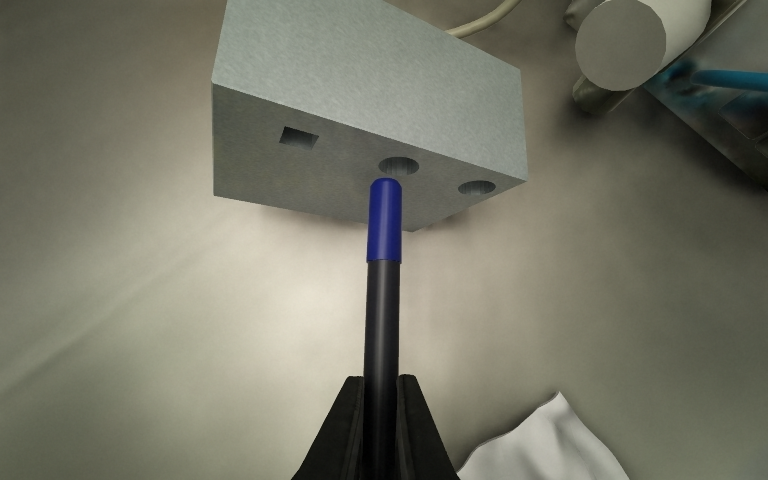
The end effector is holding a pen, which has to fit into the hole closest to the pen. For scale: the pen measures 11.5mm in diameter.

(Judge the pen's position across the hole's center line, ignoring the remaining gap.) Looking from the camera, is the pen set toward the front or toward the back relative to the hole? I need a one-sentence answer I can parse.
It is set toward the front.
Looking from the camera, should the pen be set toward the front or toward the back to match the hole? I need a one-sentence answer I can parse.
It should be set toward the back.
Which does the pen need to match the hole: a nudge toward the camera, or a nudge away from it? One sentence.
It needs a nudge away from the camera.
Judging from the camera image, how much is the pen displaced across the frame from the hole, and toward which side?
4 mm toward the left
